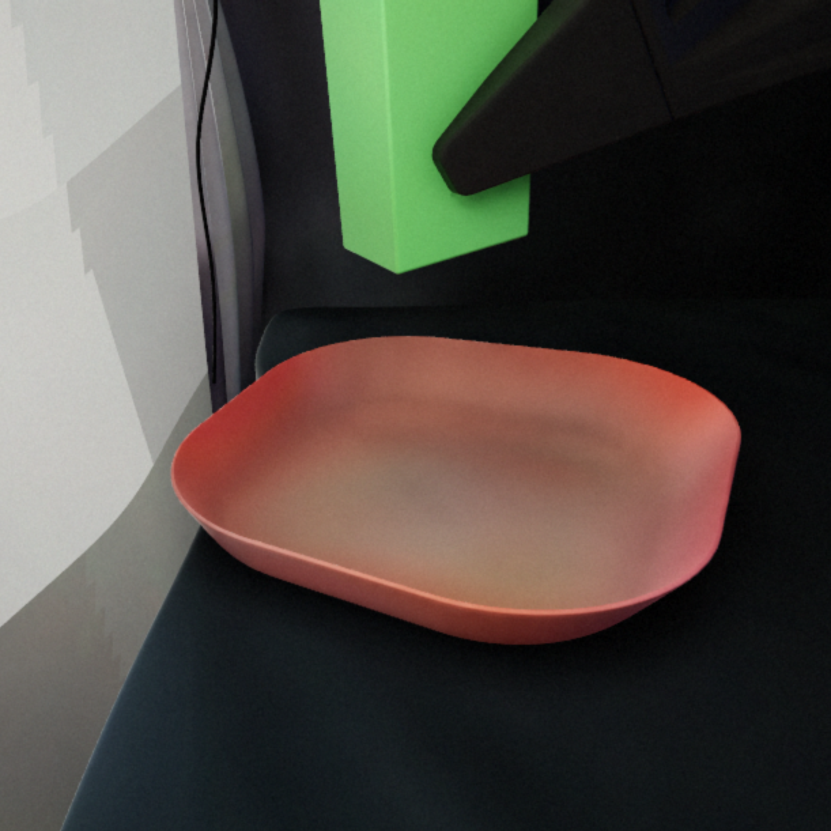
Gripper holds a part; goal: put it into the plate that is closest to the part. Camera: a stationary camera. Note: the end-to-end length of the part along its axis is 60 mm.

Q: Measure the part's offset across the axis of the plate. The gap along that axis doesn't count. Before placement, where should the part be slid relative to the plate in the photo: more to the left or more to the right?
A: It should be slid more to the right.
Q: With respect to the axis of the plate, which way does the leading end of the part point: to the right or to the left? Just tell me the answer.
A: right
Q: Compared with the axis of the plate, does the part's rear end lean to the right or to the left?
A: left
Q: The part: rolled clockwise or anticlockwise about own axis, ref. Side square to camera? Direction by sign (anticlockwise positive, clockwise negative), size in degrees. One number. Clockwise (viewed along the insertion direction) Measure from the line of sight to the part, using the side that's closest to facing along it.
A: 27
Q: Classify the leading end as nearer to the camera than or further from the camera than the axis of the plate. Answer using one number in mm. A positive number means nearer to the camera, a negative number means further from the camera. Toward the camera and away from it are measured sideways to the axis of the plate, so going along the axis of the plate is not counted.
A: 16.3
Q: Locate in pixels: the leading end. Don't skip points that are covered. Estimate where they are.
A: (429, 243)
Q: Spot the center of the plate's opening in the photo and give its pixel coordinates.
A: (437, 432)
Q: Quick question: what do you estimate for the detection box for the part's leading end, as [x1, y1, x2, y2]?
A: [342, 215, 529, 276]
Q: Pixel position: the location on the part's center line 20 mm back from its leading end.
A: (426, 143)
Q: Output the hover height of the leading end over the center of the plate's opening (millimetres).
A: 55.5
